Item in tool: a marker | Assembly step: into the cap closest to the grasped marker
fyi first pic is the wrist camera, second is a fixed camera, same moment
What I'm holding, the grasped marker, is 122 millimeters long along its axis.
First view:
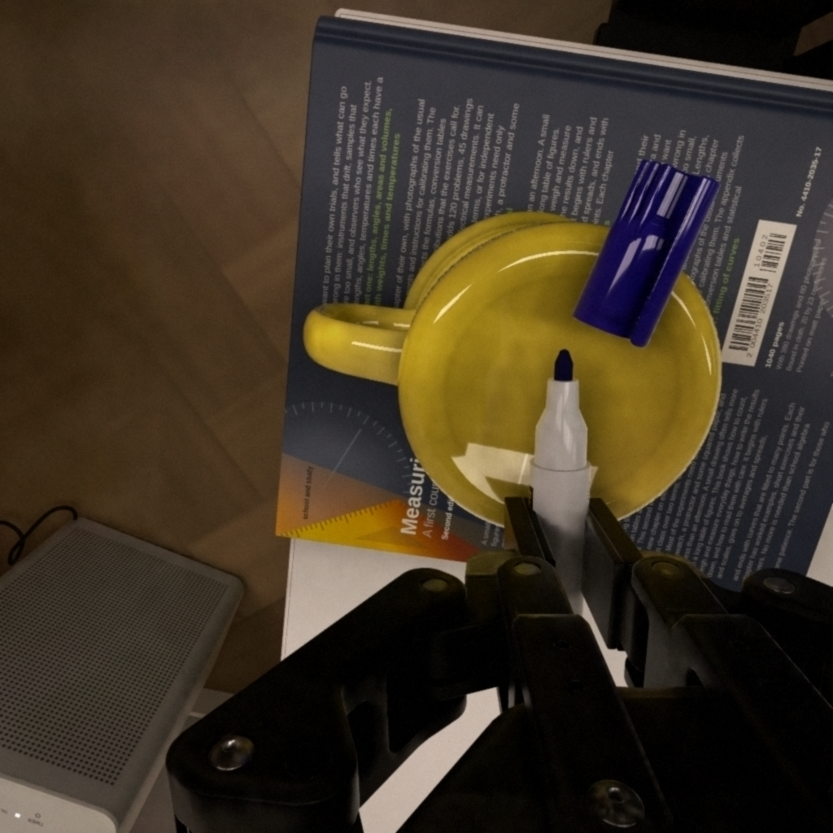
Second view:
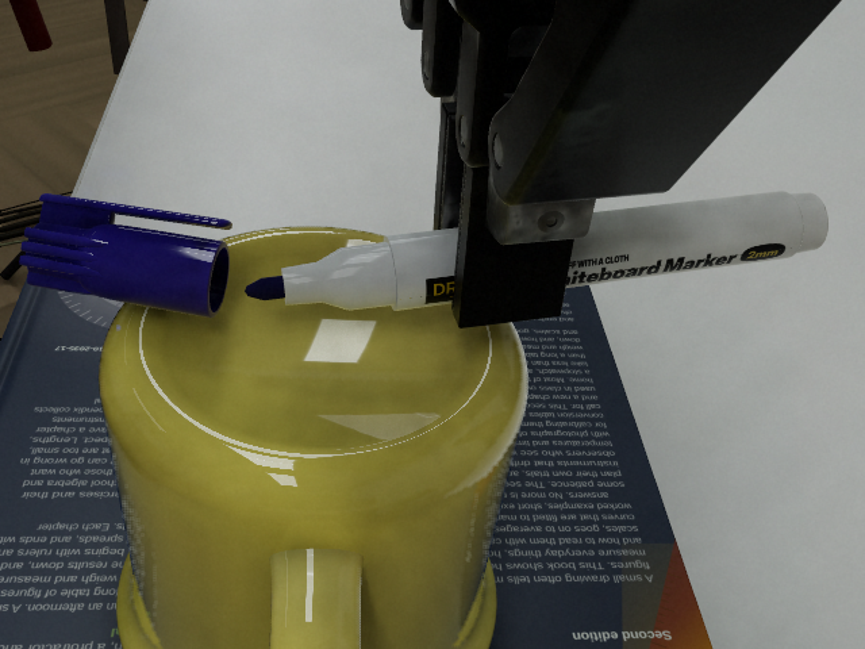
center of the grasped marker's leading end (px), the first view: (564, 348)
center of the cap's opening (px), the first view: (601, 327)
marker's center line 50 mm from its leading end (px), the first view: (556, 542)
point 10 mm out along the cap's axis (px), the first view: (584, 365)
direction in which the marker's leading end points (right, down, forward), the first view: [-0.01, -0.98, -0.22]
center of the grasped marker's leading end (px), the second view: (244, 291)
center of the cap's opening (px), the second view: (219, 280)
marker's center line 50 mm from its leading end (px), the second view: (494, 260)
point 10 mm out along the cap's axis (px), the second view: (267, 288)
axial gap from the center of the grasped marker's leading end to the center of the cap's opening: 7 mm
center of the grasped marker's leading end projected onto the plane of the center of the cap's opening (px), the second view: (207, 285)
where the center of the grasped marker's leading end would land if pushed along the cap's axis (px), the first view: (576, 320)

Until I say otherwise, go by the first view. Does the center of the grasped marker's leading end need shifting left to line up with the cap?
no

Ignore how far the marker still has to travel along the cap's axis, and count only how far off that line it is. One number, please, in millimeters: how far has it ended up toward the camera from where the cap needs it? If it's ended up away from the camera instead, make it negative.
+6 mm

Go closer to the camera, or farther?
Farther.

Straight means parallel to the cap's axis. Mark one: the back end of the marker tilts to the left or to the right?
right

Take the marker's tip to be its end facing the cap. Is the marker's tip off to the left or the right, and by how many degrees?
The left, 21°
